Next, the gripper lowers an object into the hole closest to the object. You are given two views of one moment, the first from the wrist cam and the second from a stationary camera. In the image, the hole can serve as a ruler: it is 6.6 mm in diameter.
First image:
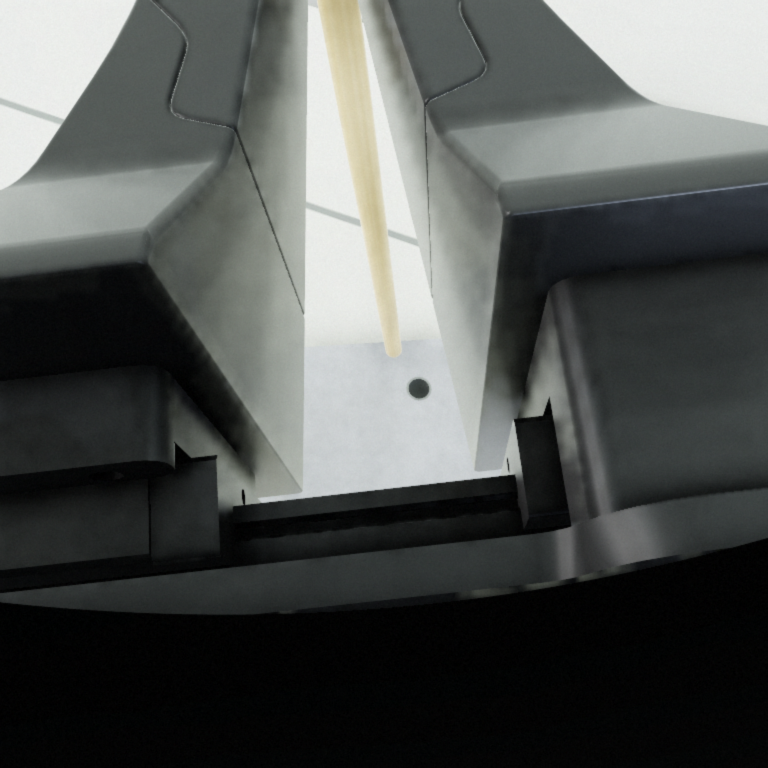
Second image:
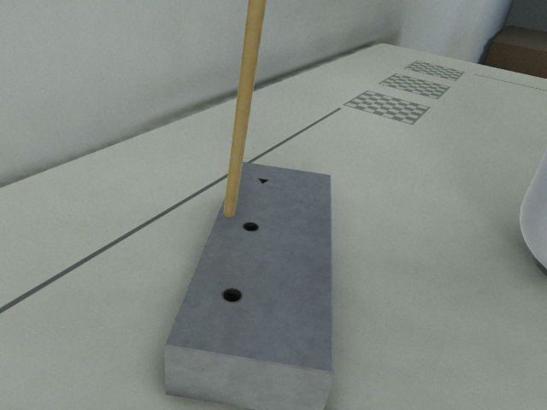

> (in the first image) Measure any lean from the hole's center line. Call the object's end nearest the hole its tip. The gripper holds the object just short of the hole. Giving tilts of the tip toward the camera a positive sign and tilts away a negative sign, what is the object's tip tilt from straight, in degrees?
-7°
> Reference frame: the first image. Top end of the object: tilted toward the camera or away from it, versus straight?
Toward
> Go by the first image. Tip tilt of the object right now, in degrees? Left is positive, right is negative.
-6°
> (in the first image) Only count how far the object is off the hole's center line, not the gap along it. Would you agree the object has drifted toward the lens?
No
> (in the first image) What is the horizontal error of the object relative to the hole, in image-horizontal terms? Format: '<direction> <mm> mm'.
left 10.6 mm
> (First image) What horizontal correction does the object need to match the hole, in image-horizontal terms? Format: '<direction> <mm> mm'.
right 10.6 mm
